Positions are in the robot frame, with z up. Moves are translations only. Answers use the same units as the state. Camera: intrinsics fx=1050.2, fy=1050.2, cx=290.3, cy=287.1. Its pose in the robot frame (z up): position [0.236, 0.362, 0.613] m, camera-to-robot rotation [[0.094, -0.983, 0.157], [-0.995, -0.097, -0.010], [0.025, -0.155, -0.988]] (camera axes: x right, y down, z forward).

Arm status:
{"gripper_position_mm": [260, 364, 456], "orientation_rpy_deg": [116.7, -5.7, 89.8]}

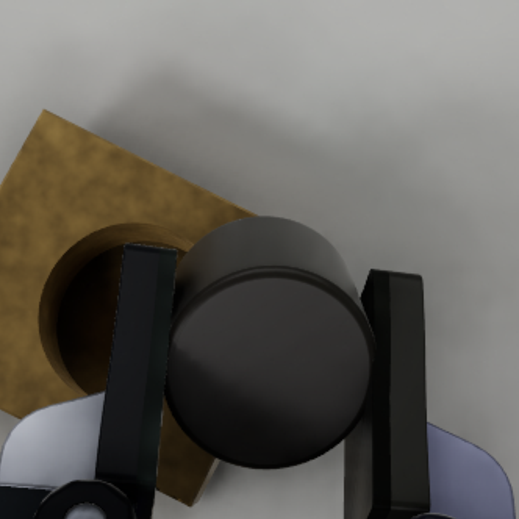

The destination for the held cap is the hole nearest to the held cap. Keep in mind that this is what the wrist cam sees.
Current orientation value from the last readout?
[116.7, -5.7, 89.8]

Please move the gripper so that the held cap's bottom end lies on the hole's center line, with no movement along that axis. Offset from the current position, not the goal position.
[-2, 22, 0]

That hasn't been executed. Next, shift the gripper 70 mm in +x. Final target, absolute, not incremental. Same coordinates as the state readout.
[330, 364, 456]
